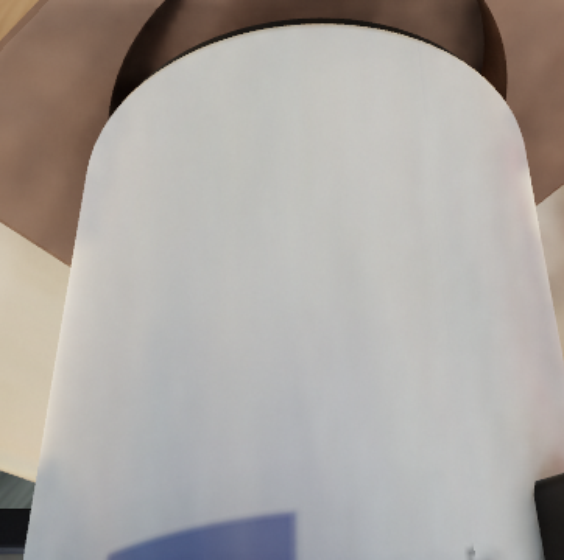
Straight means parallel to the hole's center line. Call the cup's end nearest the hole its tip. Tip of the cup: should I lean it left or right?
Left.

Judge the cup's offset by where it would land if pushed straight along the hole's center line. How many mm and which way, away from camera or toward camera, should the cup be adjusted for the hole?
1.1 mm away from the camera.

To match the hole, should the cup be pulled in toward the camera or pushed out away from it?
Pushed out

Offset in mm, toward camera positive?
1.1 mm

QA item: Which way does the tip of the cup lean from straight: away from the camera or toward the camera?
The tip leans 12° toward the camera.

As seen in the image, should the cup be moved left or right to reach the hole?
Right
